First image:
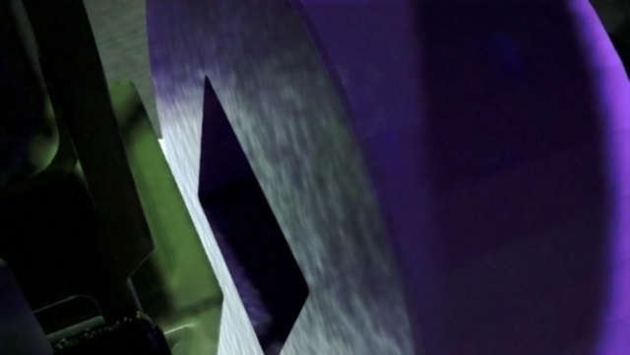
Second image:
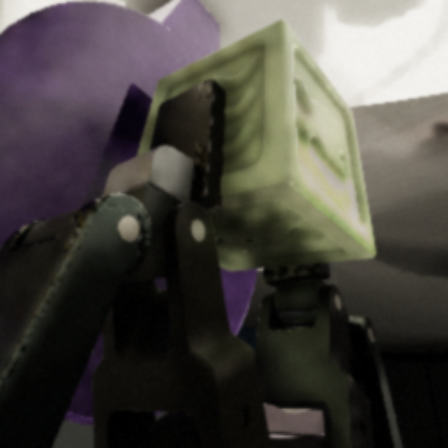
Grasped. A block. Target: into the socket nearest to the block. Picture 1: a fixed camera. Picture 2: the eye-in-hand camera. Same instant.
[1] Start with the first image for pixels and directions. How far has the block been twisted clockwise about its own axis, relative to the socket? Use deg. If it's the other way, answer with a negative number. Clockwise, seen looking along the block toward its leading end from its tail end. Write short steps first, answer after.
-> Across its leading end, its midline runs from (141, 150) to (221, 349)
Matched to the socket, that would run from (141, 148) to (221, 350)
So it's rolled about 2° counterclockwise
Answer: -2
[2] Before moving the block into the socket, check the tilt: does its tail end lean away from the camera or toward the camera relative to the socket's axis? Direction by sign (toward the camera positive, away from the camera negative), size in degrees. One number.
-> -1
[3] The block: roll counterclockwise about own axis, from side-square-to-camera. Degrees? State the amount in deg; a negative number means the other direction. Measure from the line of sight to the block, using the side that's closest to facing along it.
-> +27
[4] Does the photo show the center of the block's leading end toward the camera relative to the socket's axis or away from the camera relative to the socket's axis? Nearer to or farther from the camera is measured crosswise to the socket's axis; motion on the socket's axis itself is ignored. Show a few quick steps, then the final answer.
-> The first image: leading end at (178, 241), socket at (240, 233)
The second image: leading end at (192, 174), socket at (162, 174)
Let g be the gap along the axis, d the offset away from the first image's camera, and s the offset downward in the first image
s ≈ -2.7 mm
In the first image it looks 13.9 mm out along the axis: 0.97 g + 0.24 d = 13.9
In the second image it looks 3.2 mm across the axis (down is positive): -0.46 d - 0.89 s = 3.2
Solving: g = 14.8 mm, d = -1.7 mm
Answer: Toward
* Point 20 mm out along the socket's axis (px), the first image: (158, 260)
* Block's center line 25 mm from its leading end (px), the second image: (248, 158)
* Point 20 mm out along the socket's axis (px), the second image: (201, 163)
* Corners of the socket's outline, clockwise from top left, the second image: (131, 81), (214, 149), (194, 269), (78, 214)
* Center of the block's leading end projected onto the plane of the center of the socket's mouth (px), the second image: (164, 182)
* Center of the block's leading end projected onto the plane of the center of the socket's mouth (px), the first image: (238, 221)
